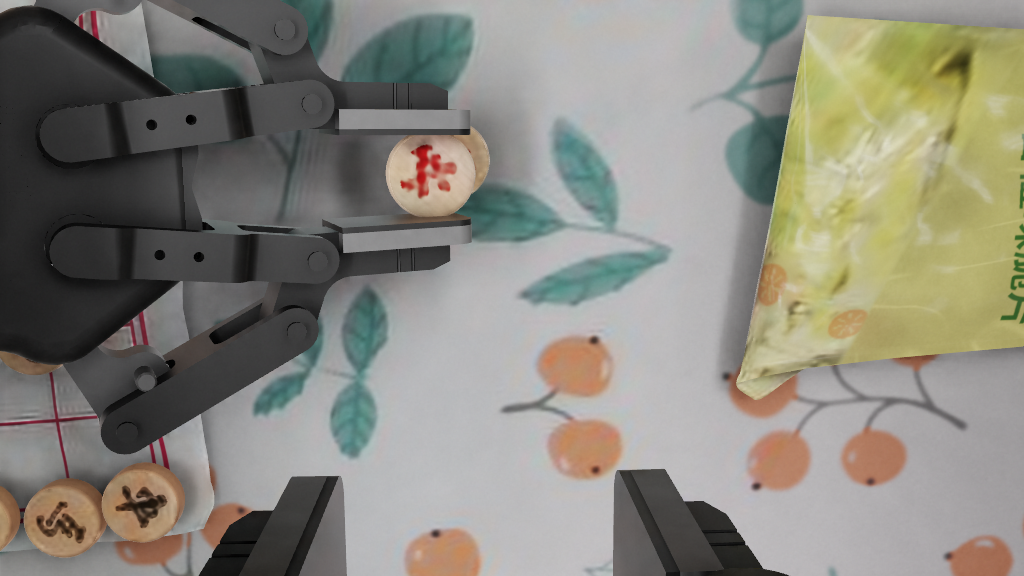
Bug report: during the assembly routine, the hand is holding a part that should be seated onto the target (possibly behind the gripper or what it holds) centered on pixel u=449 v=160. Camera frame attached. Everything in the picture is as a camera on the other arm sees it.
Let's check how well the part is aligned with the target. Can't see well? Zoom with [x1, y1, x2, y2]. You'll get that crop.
[320, 50, 540, 270]
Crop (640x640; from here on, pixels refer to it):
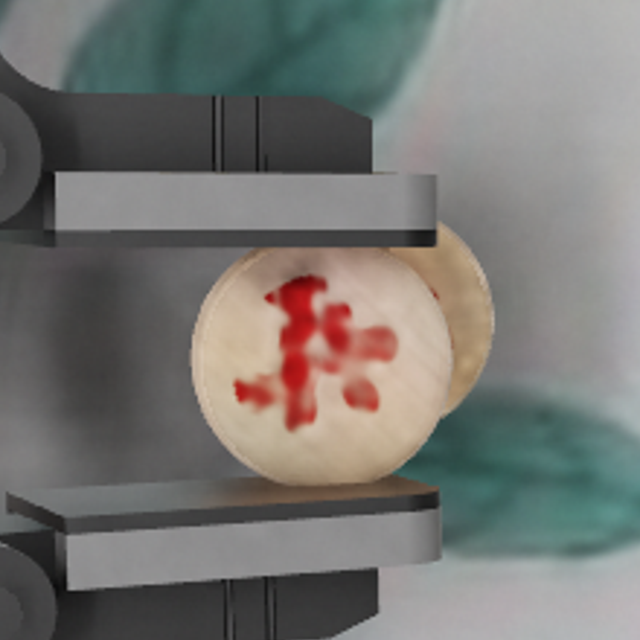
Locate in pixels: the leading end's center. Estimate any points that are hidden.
(315, 358)
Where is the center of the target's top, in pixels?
(376, 322)
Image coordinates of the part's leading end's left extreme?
(189, 359)
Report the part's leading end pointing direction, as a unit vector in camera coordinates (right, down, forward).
[-0.19, -0.17, 0.97]
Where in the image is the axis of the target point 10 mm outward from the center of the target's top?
(374, 328)
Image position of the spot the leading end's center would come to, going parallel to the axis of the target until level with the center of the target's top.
(324, 343)
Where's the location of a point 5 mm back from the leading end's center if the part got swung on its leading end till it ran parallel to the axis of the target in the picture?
(313, 361)
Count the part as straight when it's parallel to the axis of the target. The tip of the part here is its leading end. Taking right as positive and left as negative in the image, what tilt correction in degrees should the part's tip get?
9°
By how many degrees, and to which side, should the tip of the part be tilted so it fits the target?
9° to the right
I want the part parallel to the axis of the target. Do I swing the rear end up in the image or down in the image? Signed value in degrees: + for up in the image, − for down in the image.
0
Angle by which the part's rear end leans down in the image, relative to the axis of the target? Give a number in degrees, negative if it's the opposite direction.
0
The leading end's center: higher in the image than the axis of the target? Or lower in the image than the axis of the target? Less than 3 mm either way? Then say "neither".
neither
